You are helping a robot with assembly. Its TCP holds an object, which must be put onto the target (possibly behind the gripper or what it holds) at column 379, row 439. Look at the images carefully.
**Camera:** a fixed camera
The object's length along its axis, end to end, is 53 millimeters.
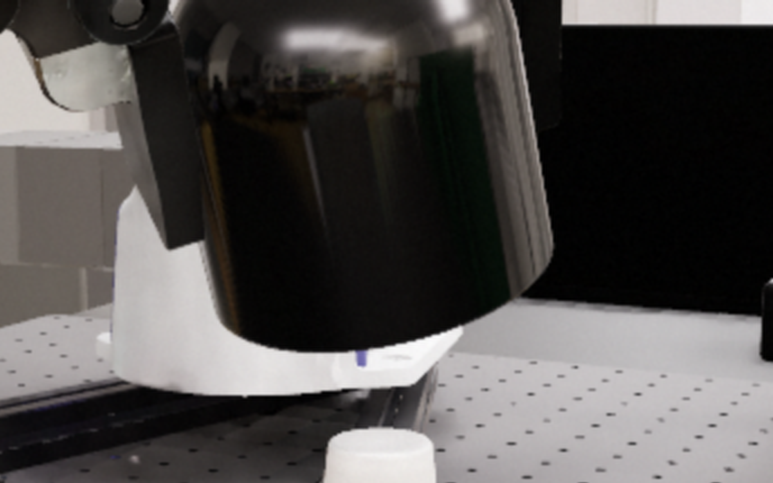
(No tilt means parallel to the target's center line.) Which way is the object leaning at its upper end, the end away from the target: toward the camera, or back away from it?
Toward the camera
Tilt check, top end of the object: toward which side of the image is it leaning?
Left
